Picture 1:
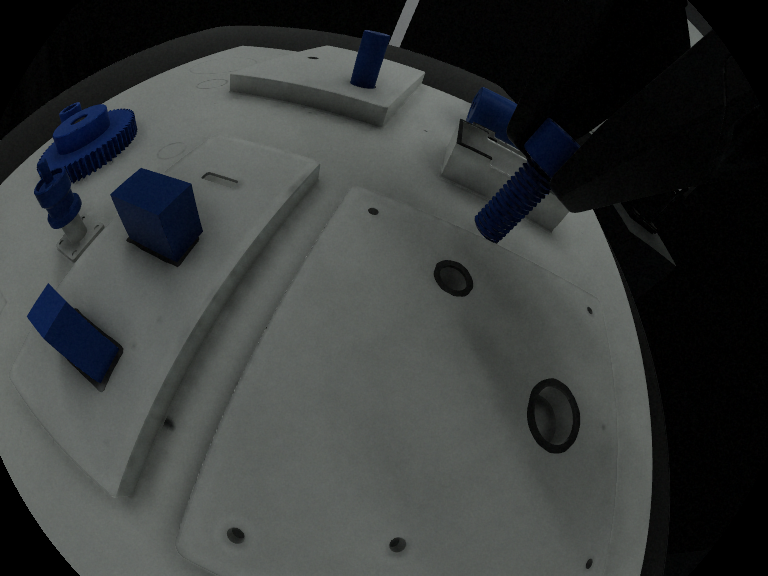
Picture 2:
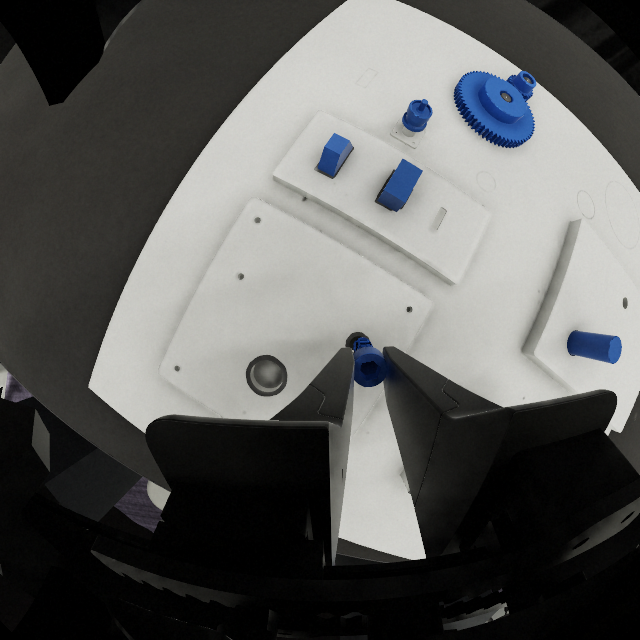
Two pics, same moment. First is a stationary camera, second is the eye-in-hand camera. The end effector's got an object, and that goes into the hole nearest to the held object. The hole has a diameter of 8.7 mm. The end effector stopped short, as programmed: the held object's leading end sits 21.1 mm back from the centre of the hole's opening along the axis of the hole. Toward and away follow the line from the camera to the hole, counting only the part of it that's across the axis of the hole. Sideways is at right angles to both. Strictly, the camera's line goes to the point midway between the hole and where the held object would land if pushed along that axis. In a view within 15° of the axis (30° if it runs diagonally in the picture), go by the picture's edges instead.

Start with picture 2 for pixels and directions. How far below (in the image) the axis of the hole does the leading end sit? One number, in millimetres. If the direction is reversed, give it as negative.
-2.3

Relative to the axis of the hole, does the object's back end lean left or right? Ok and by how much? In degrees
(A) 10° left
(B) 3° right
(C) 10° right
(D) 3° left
D

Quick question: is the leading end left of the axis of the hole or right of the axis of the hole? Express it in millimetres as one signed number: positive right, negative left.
-1.0

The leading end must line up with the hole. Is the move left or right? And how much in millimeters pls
Right, 1.0 mm

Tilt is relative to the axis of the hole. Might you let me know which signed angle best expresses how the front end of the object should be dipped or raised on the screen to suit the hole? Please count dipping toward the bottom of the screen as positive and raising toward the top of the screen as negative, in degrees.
+10°

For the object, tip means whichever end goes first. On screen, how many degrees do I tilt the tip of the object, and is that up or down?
10°, down

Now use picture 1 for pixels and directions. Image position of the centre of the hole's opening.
(454, 277)

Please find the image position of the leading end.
(486, 229)

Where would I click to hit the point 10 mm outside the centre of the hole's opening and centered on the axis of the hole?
(470, 255)

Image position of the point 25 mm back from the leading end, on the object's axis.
(561, 152)

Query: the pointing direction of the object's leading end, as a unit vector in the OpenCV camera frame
[-0.43, 0.51, 0.75]

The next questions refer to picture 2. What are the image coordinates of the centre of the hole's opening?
(358, 344)

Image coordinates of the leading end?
(362, 345)

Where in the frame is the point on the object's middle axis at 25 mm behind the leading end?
(368, 367)

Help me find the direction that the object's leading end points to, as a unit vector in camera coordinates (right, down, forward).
[0.04, -0.22, 0.98]

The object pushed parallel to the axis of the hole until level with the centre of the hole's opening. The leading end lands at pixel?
(356, 340)

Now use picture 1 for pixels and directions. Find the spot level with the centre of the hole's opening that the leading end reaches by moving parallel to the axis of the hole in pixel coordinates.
(448, 281)

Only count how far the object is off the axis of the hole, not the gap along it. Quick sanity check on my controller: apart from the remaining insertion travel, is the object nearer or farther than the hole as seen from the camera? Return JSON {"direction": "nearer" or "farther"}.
{"direction": "nearer"}
